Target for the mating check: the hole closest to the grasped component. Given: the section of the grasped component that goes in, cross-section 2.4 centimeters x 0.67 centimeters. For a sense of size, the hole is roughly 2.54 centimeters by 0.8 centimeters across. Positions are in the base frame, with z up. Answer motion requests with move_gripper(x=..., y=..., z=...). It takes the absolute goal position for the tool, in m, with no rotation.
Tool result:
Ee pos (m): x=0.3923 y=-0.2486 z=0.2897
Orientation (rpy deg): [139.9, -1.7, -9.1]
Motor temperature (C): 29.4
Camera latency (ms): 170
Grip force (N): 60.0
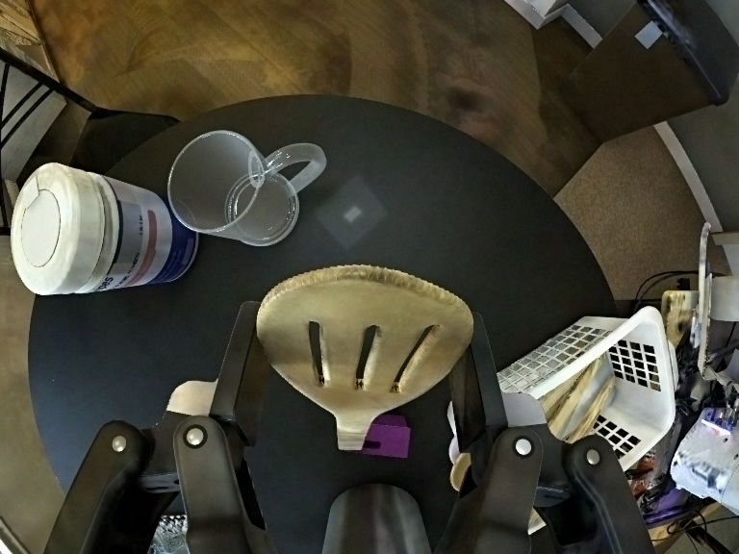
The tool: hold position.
move_gripper(x=0.3923, y=-0.2486, z=0.2897)
